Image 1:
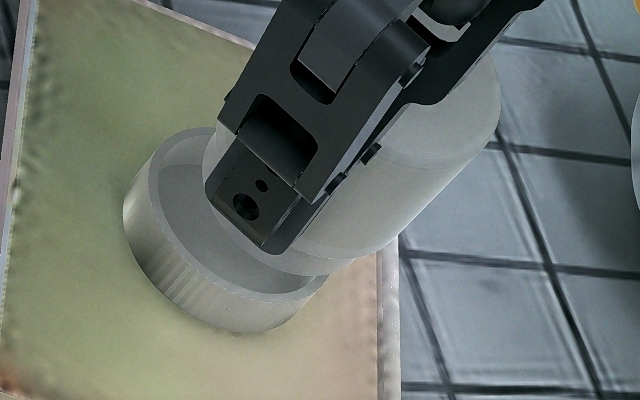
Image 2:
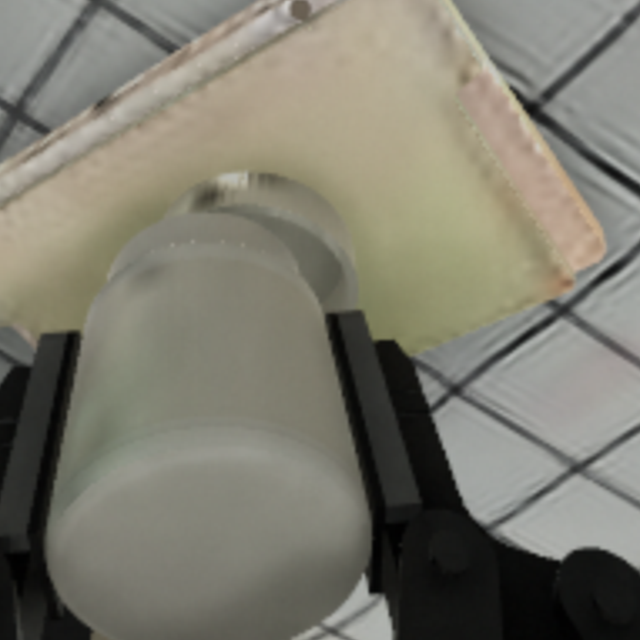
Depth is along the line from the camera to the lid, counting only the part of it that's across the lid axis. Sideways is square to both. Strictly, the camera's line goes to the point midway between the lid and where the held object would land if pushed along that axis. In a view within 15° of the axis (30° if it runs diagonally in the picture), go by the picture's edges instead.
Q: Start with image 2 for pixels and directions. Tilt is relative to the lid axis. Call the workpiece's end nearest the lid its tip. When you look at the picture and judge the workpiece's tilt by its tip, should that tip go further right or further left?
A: The tip should go further right.

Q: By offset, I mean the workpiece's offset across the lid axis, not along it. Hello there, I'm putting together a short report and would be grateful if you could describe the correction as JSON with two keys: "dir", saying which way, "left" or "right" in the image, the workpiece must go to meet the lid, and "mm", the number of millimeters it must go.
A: {"dir": "right", "mm": 10.1}

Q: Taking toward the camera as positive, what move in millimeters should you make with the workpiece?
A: -2.5 mm

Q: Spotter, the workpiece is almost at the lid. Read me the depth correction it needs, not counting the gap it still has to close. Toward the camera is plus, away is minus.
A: -2.5 mm

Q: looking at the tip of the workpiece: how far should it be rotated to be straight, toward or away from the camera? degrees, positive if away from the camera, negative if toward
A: -2°

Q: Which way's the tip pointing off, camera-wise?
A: Away from the camera.

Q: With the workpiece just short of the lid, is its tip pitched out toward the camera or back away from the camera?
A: Back away from the camera
